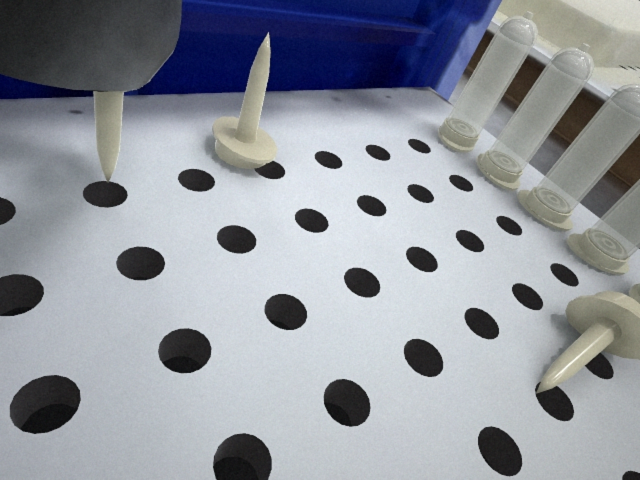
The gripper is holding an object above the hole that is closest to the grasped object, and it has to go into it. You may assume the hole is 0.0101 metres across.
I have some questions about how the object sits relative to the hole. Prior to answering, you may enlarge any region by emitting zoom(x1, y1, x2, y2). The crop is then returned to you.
zoom(0, 90, 190, 280)
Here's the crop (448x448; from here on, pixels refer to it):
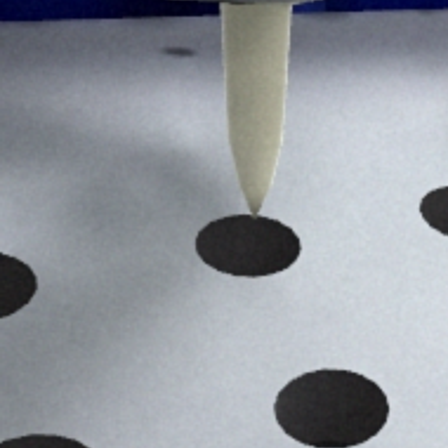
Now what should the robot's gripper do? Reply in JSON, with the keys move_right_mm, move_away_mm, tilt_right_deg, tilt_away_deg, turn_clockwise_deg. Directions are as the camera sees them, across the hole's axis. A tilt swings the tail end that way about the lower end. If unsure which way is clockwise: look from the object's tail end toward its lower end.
{"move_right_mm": -0.6, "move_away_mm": -2.1, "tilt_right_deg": -1, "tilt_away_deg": 1, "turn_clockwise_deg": 0}
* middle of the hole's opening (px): (249, 245)
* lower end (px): (254, 220)
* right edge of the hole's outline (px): (301, 246)
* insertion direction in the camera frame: [-0.30, 0.69, 0.65]
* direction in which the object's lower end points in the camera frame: [-0.32, 0.68, 0.66]
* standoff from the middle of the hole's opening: 1.7 mm
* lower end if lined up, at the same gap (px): (248, 233)
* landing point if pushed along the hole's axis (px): (254, 232)
